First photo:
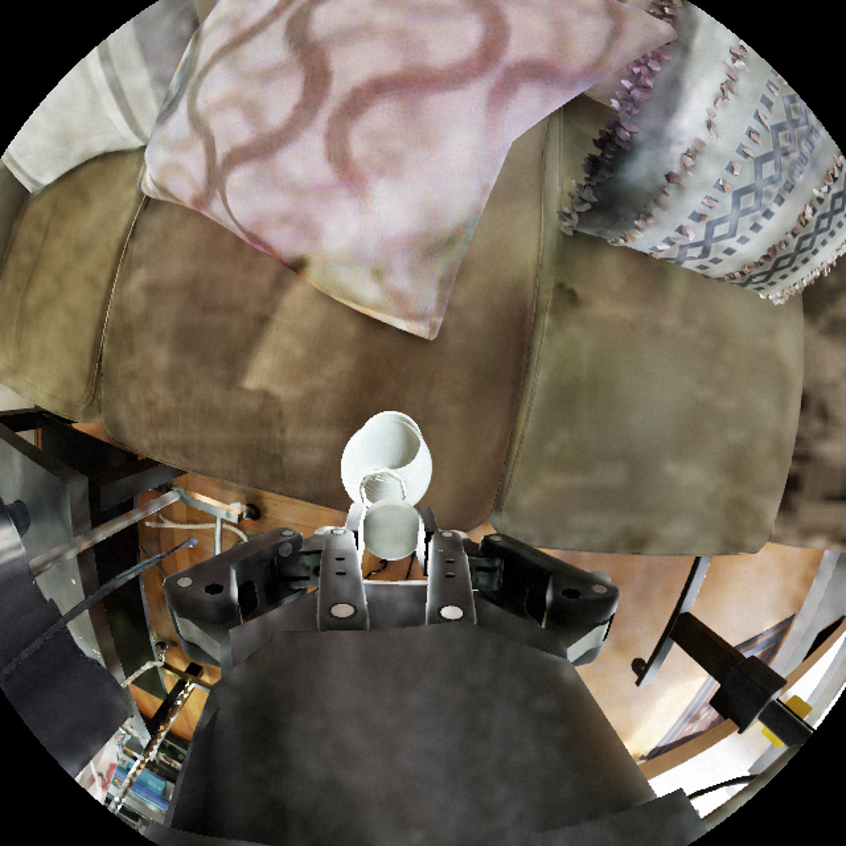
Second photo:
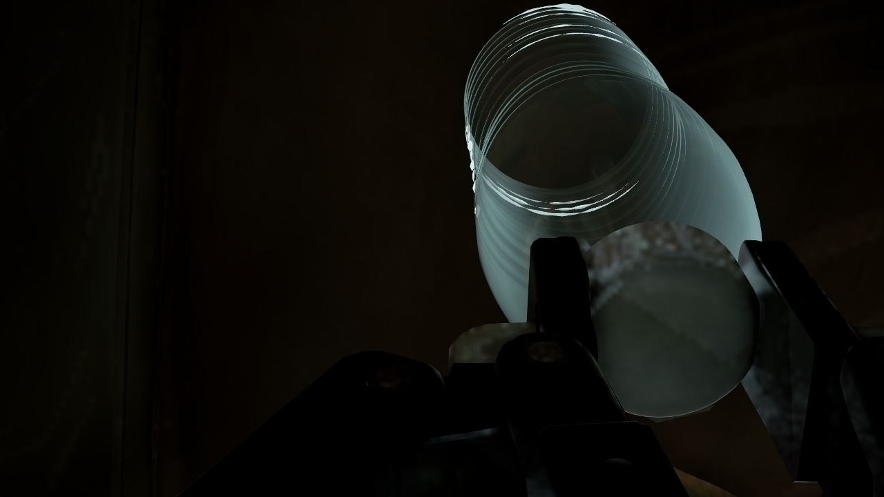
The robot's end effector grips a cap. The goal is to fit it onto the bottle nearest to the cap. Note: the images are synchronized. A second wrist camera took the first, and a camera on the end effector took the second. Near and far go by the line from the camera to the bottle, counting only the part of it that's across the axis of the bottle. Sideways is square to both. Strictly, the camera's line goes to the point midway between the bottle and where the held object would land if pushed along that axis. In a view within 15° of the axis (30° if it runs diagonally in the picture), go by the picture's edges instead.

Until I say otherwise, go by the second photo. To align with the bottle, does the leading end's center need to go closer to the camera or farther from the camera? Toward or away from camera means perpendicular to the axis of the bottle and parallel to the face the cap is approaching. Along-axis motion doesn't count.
Farther
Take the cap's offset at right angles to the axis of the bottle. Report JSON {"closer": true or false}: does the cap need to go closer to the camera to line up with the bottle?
{"closer": false}
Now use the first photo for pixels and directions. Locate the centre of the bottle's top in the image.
(382, 493)
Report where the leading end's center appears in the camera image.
(391, 525)
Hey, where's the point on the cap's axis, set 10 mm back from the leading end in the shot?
(391, 532)
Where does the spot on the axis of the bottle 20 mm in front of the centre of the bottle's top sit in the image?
(380, 506)
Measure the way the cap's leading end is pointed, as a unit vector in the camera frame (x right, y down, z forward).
[-0.09, -0.07, 0.99]
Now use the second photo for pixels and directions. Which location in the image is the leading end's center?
(653, 304)
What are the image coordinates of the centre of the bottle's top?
(671, 362)
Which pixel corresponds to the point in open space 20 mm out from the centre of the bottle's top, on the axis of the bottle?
(697, 423)
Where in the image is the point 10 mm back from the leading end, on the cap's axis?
(664, 333)
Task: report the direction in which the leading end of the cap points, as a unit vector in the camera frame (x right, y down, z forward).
[0.02, -0.40, 0.91]
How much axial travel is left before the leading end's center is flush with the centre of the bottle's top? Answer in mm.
7.1 mm
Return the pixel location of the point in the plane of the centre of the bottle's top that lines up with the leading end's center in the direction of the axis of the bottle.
(645, 286)
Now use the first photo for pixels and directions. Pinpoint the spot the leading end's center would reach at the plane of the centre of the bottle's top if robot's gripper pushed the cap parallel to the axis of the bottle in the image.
(391, 520)
